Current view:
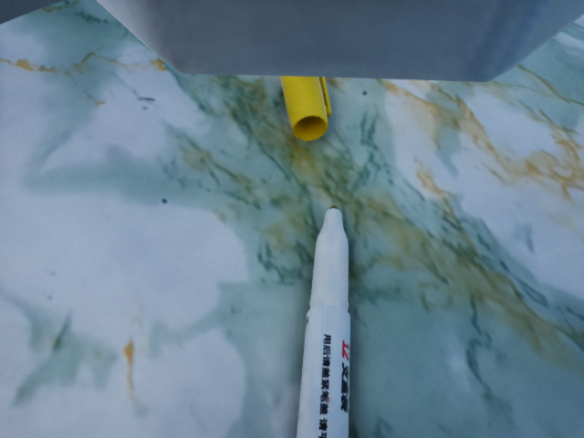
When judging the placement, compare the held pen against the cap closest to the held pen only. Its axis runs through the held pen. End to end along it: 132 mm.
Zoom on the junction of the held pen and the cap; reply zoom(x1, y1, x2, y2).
zoom(200, 80, 460, 340)
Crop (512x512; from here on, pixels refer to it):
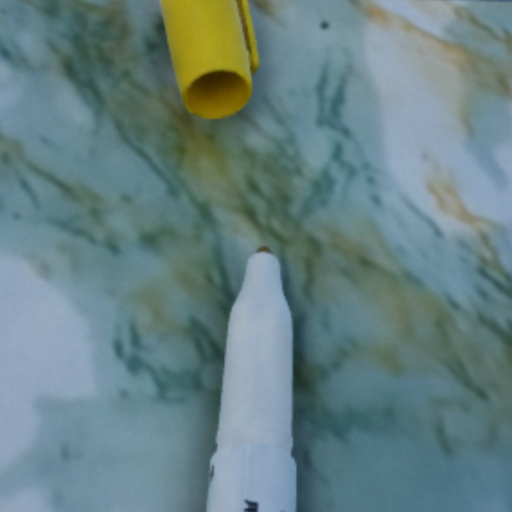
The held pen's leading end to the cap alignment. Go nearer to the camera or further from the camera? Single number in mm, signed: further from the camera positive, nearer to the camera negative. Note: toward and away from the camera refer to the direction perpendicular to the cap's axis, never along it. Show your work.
Leading end at [264, 247], cap at [217, 94]
Gap along the axis ≈ 27.4 mm
Pushed straight in, it lands at [232, 103]
Its miss has a component of 12.1 px further from the camera
Scale that way ≈ 4.72 px/mm
Offset = 12.1 / 4.72 = 2.6 mm
Final answer: -2.6
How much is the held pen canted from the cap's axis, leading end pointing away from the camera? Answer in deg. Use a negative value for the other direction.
+4
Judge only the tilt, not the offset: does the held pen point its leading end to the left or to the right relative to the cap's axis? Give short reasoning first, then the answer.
Leading end at [264, 247]
30 mm back along its center line: [254, 442]
If it were straight, that would be at [308, 445]
The difference has a component of 52.0 px to the left
At about 8.42 px/mm, that's 52.0 / 8.42 = 6.2 mm
Its tail end leans asin(6.2 / 30) = 12° that way, so its leading end points to the right
Final answer: Right
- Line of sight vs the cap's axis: 45°
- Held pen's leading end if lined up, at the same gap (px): [248, 239]
